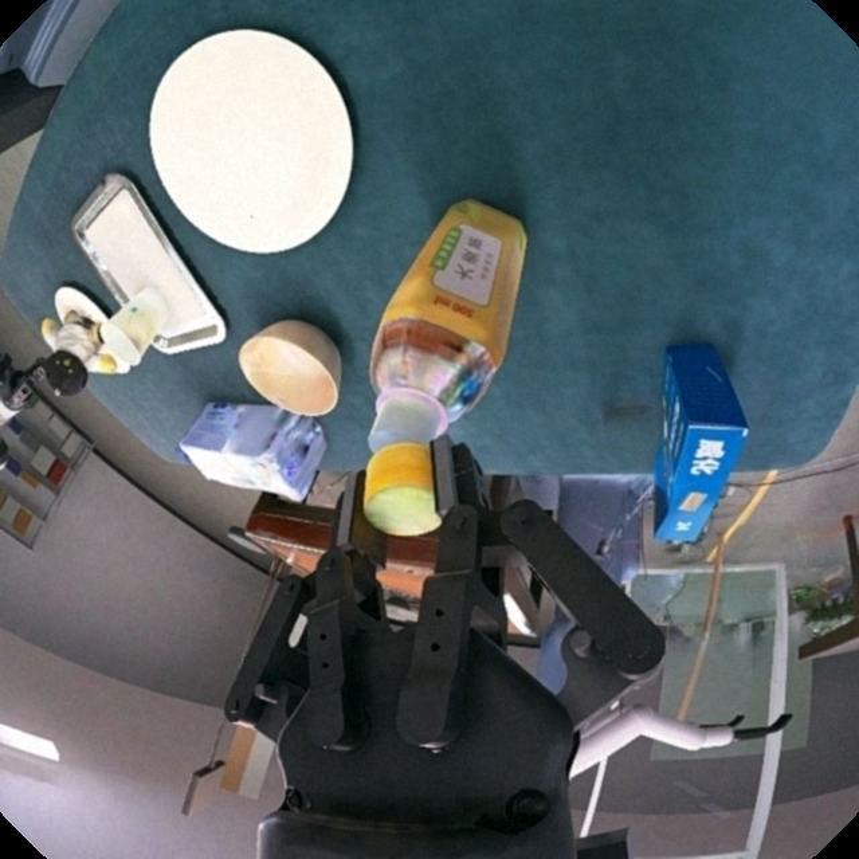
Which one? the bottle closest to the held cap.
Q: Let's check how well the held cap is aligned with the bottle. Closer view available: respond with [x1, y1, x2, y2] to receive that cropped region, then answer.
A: [310, 410, 490, 590]
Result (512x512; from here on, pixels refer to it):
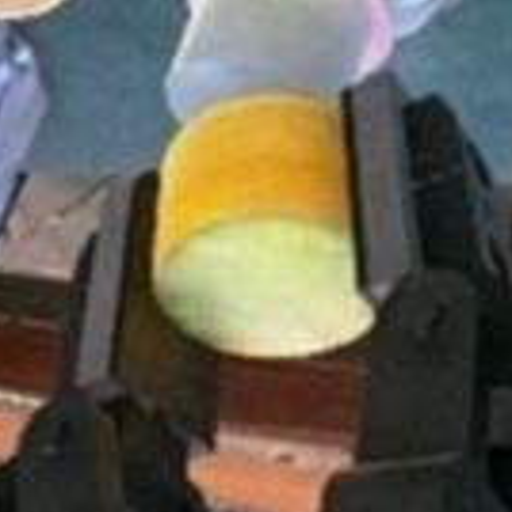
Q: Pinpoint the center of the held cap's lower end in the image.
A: x=276, y=177
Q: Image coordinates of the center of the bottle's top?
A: x=250, y=116
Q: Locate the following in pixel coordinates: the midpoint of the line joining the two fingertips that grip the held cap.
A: x=277, y=200
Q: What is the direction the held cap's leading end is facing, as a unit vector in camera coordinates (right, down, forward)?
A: [-0.04, -0.64, 0.76]
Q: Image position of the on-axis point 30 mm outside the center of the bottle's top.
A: x=186, y=294
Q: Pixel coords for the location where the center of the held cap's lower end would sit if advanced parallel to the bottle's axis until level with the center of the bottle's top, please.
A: x=296, y=118
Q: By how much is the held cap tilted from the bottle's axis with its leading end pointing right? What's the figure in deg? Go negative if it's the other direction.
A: -13
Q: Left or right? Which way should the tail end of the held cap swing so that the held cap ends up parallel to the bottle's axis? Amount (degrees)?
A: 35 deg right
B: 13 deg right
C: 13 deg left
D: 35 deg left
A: C
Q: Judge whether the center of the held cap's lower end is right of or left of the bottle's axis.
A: right
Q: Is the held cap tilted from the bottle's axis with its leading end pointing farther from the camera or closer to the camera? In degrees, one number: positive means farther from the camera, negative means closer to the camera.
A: 18
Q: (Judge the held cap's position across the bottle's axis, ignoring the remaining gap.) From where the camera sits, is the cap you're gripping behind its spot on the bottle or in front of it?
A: In front
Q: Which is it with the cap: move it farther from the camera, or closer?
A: Move it farther from the camera, 4.0 mm.
